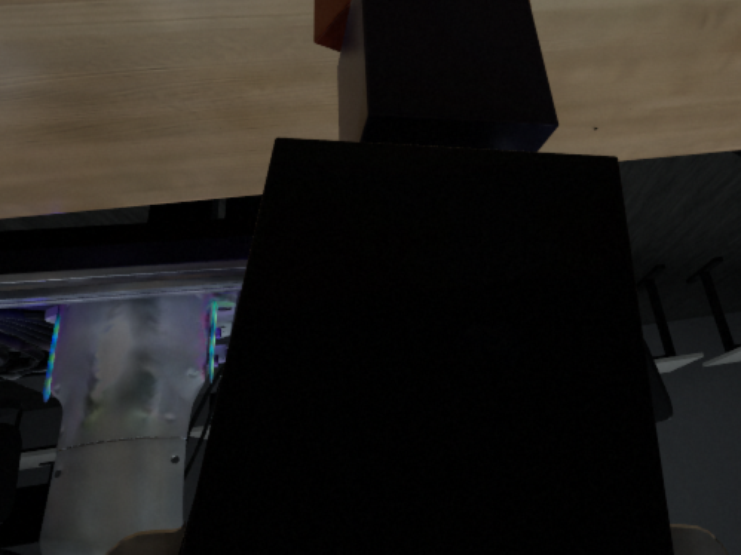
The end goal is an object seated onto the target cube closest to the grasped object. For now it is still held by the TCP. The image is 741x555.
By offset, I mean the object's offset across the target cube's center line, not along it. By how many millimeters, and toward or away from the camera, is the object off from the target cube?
14 mm toward the camera.
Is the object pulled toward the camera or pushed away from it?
pulled
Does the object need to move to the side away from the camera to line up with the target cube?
Yes
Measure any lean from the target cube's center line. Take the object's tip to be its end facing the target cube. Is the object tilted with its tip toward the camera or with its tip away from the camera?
It's tilted 3° with its tip away from the camera.
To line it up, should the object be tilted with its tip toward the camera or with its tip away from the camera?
Tilt it 3° with its tip toward the camera.
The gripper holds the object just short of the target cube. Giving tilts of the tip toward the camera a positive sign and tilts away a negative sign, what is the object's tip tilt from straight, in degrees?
-3°
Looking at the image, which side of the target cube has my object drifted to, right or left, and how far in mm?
Left, 2 mm
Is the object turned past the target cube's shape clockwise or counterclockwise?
counterclockwise
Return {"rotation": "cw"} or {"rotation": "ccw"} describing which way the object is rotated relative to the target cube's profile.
{"rotation": "ccw"}
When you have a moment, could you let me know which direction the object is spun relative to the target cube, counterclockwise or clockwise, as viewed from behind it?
Counterclockwise
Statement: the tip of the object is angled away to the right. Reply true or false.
true
